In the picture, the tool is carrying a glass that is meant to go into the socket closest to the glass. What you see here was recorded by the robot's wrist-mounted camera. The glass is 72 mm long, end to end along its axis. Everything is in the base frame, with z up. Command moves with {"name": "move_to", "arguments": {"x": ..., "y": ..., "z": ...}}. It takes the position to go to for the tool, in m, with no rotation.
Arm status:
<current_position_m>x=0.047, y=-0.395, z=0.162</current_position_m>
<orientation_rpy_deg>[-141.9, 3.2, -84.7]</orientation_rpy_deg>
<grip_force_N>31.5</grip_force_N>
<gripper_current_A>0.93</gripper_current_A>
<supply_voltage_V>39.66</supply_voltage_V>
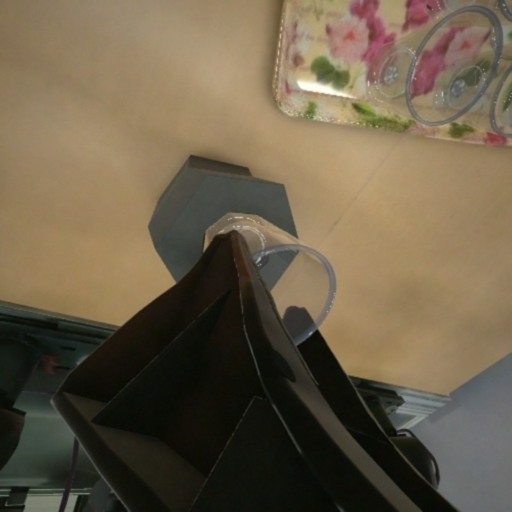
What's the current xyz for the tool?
x=0.047, y=-0.395, z=0.162
